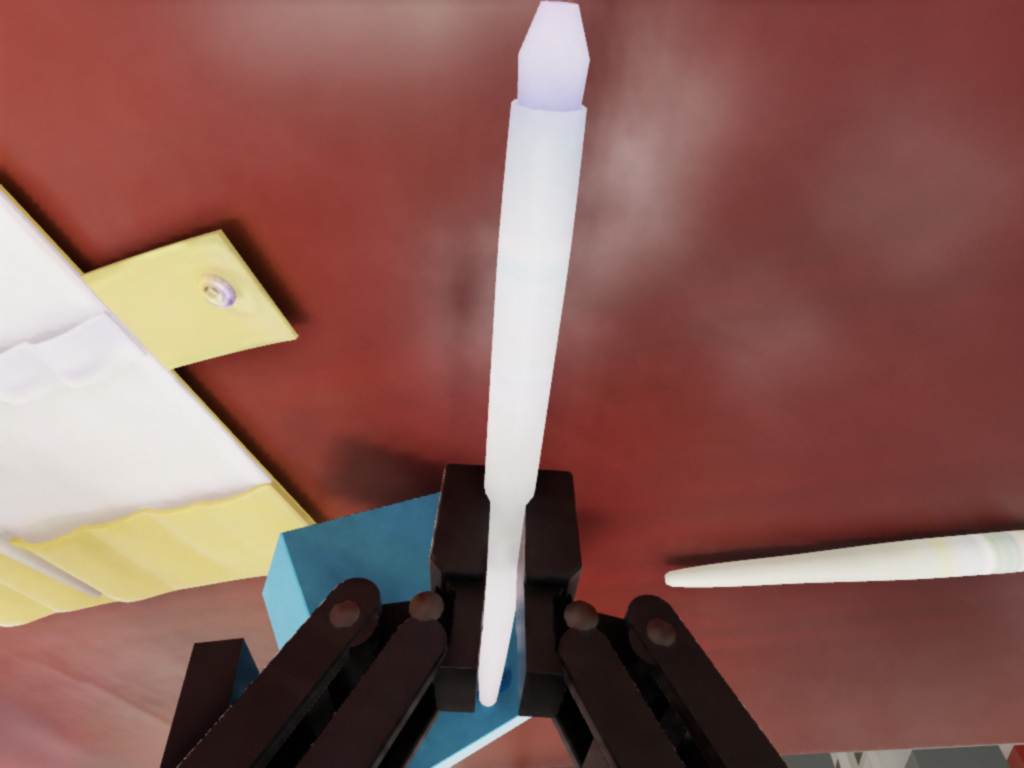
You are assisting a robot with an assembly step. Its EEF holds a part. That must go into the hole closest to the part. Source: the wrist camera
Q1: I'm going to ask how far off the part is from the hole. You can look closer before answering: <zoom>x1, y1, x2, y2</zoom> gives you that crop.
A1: <zoom>430, 628, 570, 768</zoom>
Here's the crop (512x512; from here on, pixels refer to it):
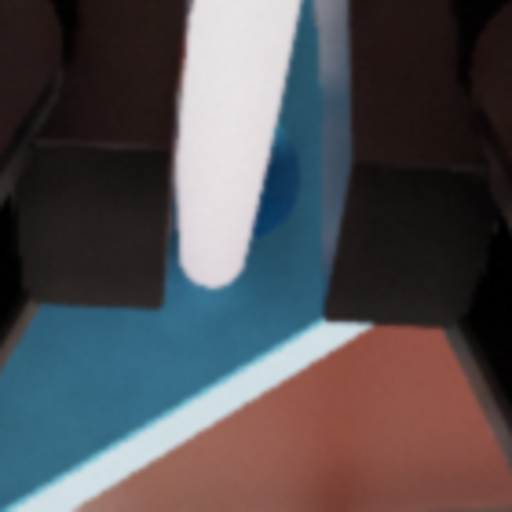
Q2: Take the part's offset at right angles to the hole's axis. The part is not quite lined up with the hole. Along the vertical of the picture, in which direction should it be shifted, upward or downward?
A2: Upward
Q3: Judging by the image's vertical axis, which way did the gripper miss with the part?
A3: Down
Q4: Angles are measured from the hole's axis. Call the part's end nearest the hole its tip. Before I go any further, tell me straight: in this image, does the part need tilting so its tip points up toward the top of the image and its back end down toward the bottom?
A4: Yes
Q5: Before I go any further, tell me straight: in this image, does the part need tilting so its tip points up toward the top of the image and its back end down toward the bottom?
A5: Yes
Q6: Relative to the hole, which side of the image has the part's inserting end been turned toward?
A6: Right
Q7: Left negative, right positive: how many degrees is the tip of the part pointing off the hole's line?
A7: 20°
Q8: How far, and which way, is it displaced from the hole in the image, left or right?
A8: 2.3 mm left
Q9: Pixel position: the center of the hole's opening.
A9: [242, 168]
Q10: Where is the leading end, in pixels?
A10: [211, 260]
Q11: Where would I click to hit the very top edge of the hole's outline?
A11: [243, 103]
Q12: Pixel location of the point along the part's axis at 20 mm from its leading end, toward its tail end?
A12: [225, 129]
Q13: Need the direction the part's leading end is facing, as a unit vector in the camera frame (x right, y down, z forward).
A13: [-0.07, 0.76, 0.65]
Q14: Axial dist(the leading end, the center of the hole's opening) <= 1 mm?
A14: yes
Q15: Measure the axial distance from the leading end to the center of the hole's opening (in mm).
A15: 0.4
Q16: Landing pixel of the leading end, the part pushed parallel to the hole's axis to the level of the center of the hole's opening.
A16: [209, 263]
